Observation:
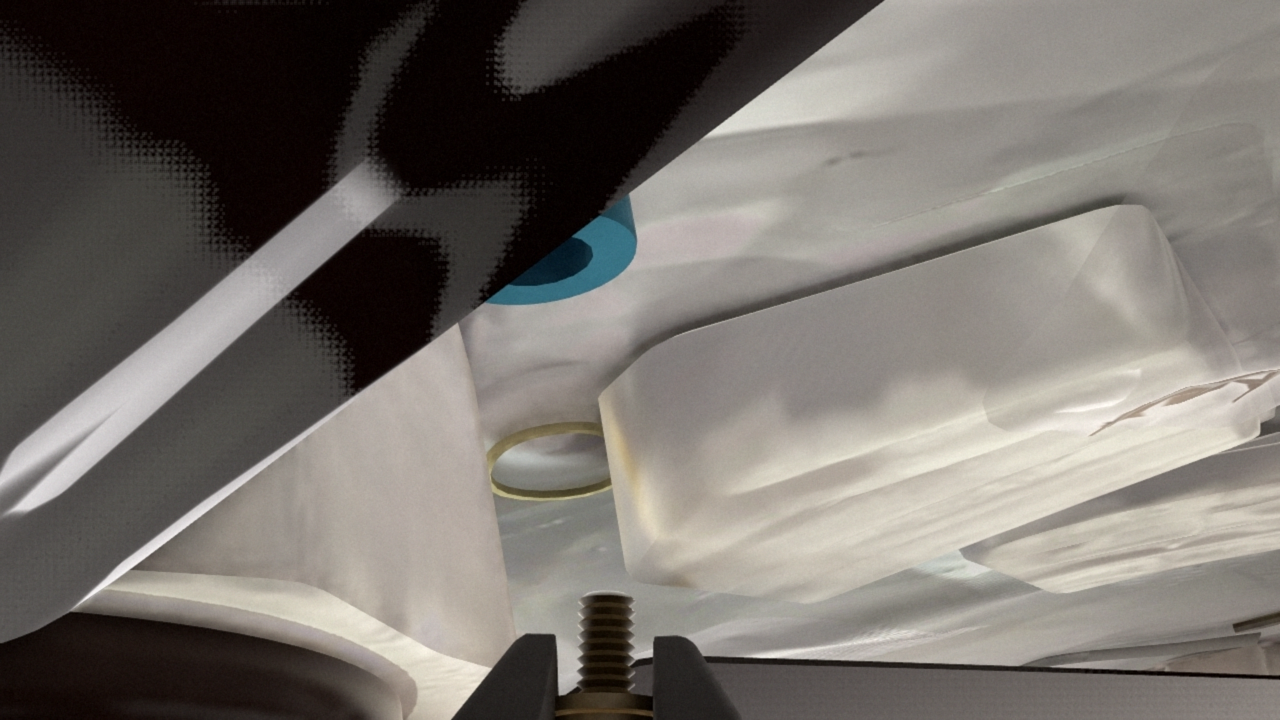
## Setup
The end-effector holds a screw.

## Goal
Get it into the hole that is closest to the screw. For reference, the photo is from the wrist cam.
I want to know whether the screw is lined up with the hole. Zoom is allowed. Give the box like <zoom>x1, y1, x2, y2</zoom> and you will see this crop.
<zoom>210, 20, 910, 720</zoom>
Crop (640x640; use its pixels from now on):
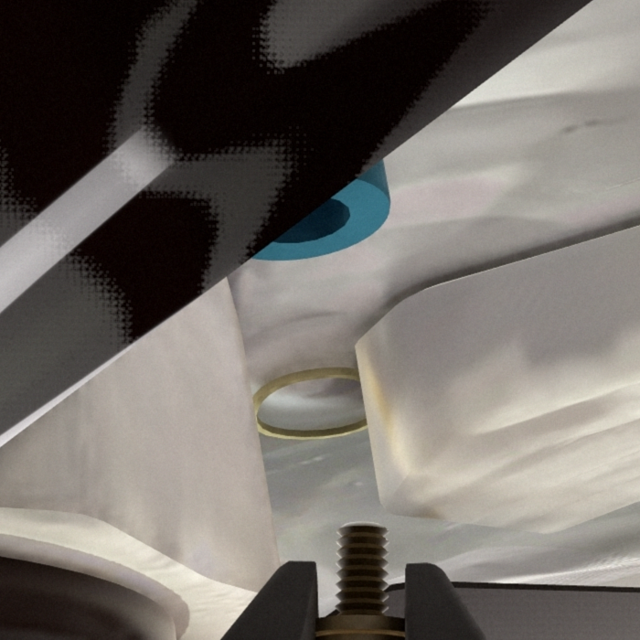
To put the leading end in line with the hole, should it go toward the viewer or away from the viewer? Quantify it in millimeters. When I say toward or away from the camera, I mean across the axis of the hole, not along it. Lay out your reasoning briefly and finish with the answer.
Leading end at (362, 526), hole at (300, 220)
Gap along the axis ≈ 29.6 mm
Pushed straight in, it lands at (318, 245)
Its miss has a component of 27.0 px away from the viewer
Scale that way ≈ 4.43 px/mm
Offset = 27.0 / 4.43 = 6.1 mm
Answer: 6.1 mm toward
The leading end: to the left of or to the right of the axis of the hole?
Right
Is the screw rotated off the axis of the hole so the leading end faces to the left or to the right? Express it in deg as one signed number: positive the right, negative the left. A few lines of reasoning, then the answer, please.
Leading end at (362, 526)
10 mm back along its center line: (361, 635)
If it were straight, that would be at (379, 633)
The difference has a component of 18.3 px to the left
At about 11.02 px/mm, that's 18.3 / 11.02 = 1.7 mm
Its tail end leans asin(1.7 / 10) = 10° that way, so its leading end points to the right
Answer: 10
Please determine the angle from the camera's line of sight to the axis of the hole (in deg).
63
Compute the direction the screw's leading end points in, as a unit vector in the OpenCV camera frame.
[0.00, -0.92, 0.38]
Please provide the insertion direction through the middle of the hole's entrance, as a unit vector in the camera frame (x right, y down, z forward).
[-0.16, -0.91, 0.38]
